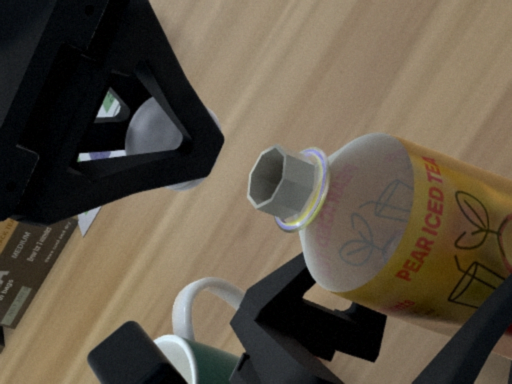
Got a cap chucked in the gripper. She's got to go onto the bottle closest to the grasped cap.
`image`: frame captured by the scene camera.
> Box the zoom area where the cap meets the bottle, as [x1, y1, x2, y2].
[120, 90, 340, 310]
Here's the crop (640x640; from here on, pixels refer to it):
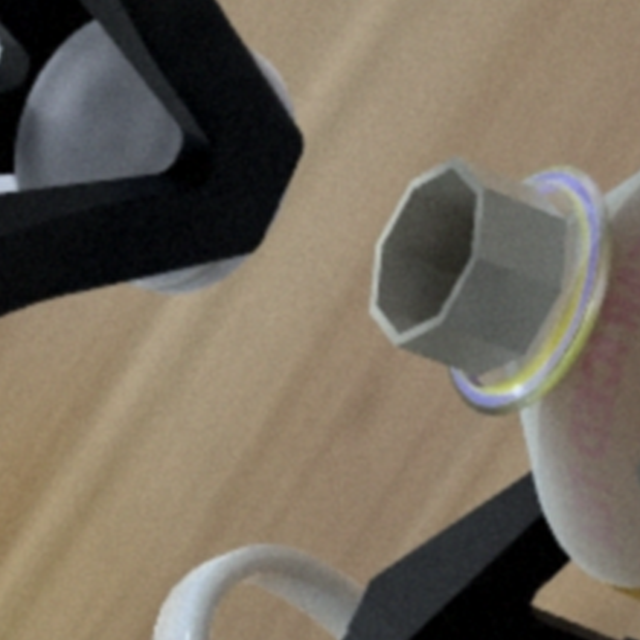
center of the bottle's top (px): (425, 250)
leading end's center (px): (197, 168)
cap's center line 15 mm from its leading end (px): (106, 130)
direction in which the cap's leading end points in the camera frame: [0.62, 0.25, 0.74]
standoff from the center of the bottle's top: 3.22 cm
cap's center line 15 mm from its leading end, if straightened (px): (84, 124)
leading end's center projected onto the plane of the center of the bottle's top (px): (424, 256)

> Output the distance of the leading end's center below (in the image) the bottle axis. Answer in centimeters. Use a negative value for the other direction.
0.07

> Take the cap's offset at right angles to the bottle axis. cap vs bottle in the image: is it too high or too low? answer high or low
low

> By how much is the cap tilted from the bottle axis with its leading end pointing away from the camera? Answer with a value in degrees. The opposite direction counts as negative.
18
